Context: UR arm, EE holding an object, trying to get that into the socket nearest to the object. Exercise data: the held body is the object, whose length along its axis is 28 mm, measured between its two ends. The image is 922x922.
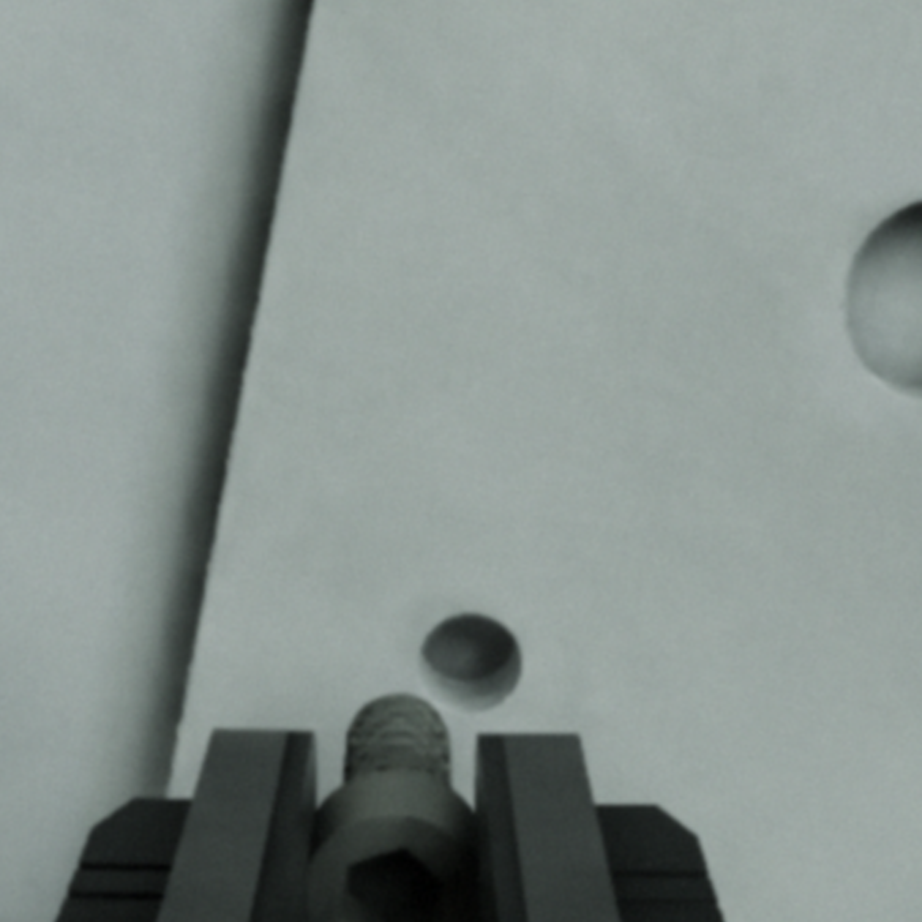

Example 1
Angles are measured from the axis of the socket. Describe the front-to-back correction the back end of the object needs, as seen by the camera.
Leaning toward the camera
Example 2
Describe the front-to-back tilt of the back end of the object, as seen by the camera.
Leaning away from the camera
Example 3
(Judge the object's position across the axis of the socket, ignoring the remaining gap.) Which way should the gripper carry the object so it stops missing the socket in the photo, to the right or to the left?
It should carry it to the right.
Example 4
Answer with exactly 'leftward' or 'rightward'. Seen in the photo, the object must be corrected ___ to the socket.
rightward
